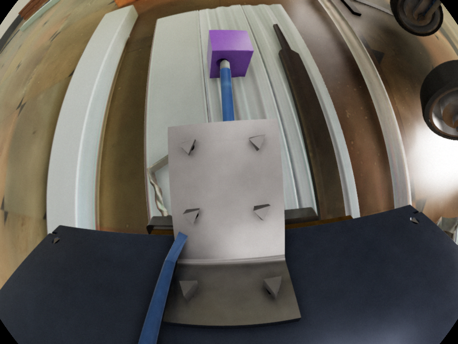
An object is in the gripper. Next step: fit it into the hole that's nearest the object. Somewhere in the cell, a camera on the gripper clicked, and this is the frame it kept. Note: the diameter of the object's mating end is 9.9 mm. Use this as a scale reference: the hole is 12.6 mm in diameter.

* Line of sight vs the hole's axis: 47°

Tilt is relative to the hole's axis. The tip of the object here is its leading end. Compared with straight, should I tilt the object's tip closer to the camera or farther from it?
Farther from the camera.

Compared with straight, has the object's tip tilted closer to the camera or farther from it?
Closer to the camera.

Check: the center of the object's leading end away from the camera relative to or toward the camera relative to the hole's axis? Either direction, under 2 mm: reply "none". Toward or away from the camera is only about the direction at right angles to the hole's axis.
Toward

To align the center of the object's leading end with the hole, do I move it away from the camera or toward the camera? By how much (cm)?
0.4 cm away
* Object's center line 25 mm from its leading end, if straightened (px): [228, 80]
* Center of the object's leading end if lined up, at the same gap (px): [222, 64]
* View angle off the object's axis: 50°
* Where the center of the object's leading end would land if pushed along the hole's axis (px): [224, 59]

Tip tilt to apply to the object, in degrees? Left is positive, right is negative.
+5°
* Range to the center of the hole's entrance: 19.6 cm
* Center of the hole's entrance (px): [222, 62]
